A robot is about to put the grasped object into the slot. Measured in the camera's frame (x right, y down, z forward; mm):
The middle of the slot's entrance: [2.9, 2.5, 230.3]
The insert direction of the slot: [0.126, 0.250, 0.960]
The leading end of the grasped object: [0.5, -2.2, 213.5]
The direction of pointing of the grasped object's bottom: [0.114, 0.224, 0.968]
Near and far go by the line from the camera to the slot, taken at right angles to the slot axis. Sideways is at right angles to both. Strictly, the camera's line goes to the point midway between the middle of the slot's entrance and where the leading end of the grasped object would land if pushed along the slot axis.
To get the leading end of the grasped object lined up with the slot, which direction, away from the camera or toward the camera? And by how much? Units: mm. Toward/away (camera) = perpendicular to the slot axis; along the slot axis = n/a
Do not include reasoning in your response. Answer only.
toward, 0.4 mm

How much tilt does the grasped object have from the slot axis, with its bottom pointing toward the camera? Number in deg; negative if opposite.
-2

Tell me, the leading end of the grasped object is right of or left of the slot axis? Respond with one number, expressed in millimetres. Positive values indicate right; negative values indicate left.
0.0
